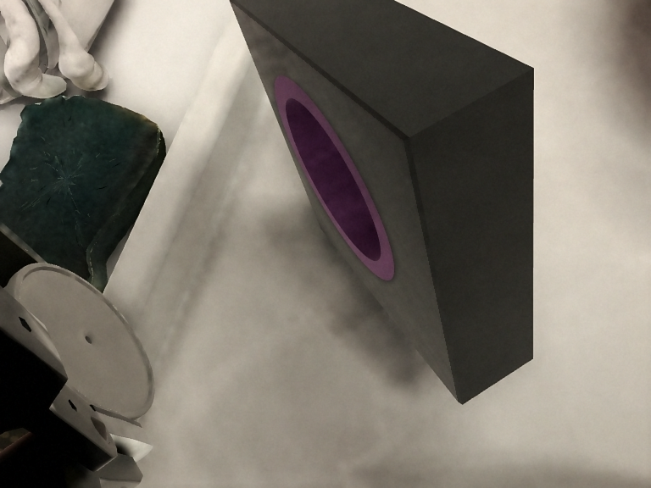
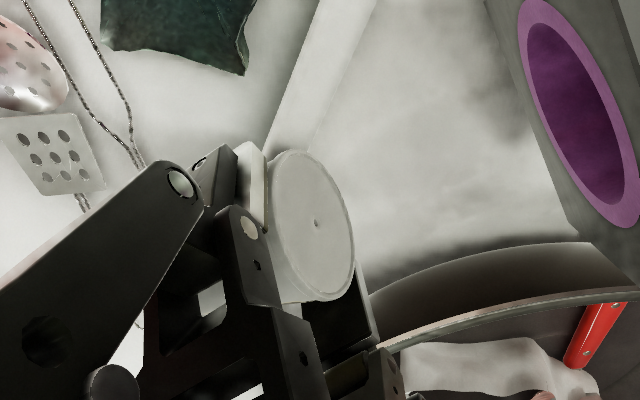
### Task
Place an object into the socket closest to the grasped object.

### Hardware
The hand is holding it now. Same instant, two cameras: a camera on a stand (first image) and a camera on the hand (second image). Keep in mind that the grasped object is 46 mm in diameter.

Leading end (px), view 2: [319, 221]
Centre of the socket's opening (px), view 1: [331, 182]

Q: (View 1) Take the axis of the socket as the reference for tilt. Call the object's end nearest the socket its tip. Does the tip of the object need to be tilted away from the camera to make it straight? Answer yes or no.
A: yes

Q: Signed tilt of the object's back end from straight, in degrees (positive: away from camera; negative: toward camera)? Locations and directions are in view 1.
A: +9°

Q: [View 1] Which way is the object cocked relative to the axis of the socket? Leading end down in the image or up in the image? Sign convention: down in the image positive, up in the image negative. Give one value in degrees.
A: -7

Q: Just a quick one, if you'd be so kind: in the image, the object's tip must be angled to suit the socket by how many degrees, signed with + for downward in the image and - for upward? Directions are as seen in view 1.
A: +7°
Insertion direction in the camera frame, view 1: [0.86, -0.49, 0.14]
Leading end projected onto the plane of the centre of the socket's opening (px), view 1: [338, 198]
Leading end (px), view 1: [92, 336]
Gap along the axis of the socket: 71 mm
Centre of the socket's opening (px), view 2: [569, 115]
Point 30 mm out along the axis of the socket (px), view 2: [451, 164]
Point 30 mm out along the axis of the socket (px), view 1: [229, 239]
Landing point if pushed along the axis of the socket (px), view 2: [565, 118]

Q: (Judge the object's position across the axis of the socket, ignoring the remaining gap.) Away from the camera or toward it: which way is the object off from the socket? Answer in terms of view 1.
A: away

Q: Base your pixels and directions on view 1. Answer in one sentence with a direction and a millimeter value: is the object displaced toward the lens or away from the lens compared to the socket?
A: It is displaced 2 mm away from the lens.

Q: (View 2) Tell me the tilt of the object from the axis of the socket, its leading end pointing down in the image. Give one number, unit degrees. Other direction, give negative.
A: 5

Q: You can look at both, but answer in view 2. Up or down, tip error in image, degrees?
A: Down 5°
